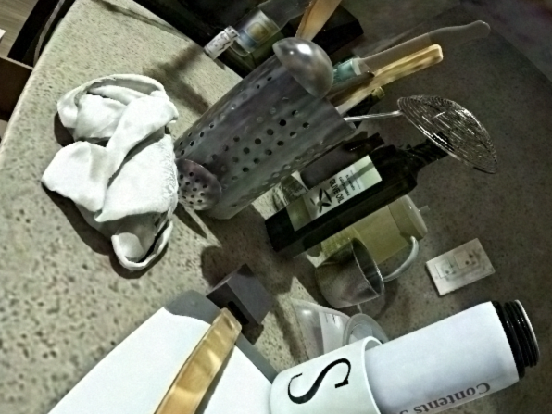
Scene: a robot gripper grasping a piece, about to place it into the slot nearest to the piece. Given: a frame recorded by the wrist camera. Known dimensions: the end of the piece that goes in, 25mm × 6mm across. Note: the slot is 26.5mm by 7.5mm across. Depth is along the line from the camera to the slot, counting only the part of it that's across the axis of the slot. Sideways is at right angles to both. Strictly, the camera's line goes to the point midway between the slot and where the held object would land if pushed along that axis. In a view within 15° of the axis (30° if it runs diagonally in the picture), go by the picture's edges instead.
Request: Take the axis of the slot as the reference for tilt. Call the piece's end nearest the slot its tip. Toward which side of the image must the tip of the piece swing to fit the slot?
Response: Right
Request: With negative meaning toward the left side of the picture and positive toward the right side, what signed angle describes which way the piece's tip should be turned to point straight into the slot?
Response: +3°
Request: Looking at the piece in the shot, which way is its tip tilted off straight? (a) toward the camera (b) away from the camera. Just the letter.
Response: b
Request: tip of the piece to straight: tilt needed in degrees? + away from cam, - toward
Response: -15°
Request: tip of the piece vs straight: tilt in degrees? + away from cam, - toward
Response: +15°
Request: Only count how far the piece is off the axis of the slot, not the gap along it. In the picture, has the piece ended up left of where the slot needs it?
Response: Yes
